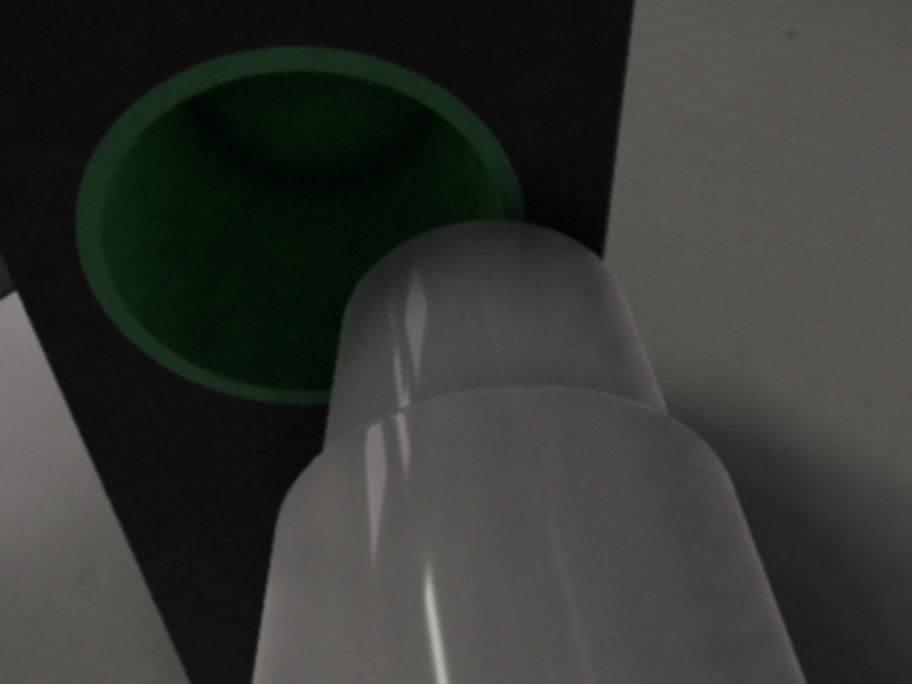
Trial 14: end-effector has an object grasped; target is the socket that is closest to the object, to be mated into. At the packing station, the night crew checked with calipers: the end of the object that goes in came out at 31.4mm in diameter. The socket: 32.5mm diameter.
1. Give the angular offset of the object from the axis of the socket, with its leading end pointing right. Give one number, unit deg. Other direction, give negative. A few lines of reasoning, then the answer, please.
Leading end at (484, 326)
20 mm back along its center line: (505, 524)
If it were straight, that would be at (529, 518)
The difference has a component of 24.6 px left
At about 14.2 px/mm, that's 24.6 / 14.2 = 1.7 mm
Its back end leans asin(1.7 / 20) = 5° that way, so its leading end points right
Final answer: 5
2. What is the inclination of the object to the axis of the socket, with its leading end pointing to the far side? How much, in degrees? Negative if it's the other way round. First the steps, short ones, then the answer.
If it were straight, the object would be seen about 43° from end-on
It's seen about 44° from end-on
Its back end leans 44 - 43 = 1° to the far side, so its leading end points to the near side
Final answer: -1
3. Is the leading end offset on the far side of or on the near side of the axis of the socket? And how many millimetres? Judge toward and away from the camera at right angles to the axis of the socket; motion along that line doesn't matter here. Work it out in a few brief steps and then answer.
Leading end at (484, 326), socket at (311, 253)
Gap along the axis ≈ 1.9 mm
Pushed straight in, it lands at (481, 313)
Its miss has a component of 79.9 px to the far side
Scale that way ≈ 8.9 px/mm
Offset = 79.9 / 8.9 = 9.0 mm
Final answer: Far side, 9.0 mm
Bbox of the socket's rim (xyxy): [101, 71, 504, 390]
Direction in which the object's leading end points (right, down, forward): [-0.06, -0.62, 0.78]
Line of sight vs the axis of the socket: 37°
